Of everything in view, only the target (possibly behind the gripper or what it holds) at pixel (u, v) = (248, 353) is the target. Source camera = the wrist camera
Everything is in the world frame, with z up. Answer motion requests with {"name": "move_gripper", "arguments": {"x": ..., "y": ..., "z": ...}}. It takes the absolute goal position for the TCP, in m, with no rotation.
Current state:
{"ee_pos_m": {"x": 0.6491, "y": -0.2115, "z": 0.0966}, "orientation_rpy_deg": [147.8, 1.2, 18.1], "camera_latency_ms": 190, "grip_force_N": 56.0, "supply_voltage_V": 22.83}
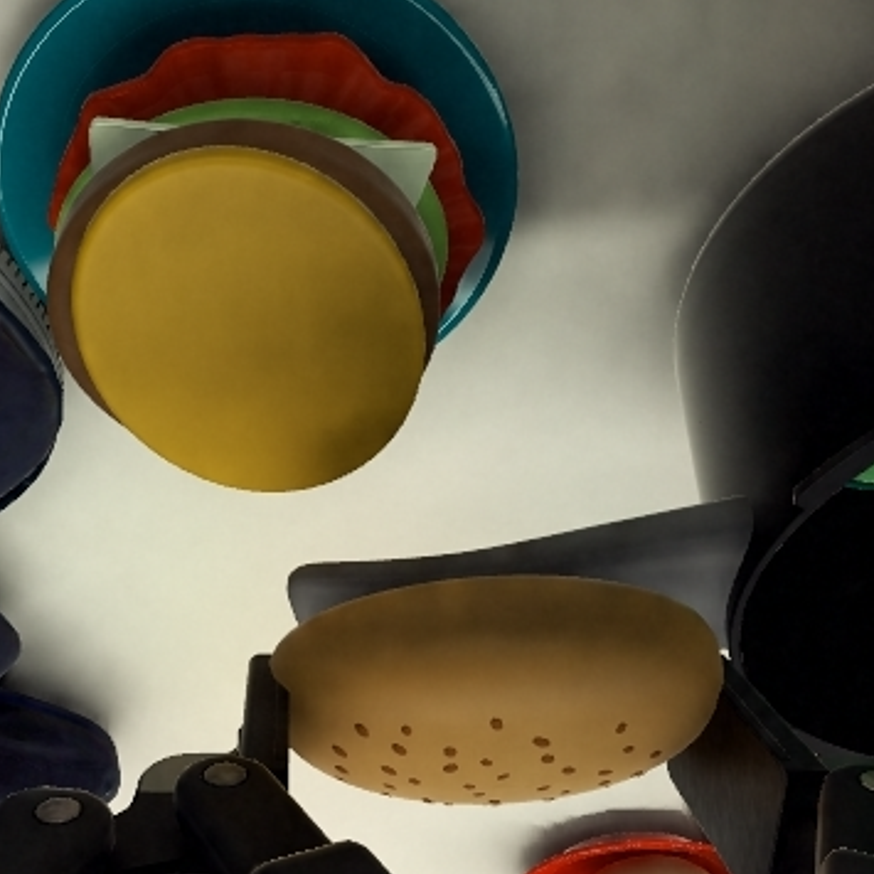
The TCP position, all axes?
{"x": 0.6491, "y": -0.2115, "z": 0.0966}
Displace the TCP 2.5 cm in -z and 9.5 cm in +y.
{"name": "move_gripper", "arguments": {"x": 0.6491, "y": -0.1165, "z": 0.0716}}
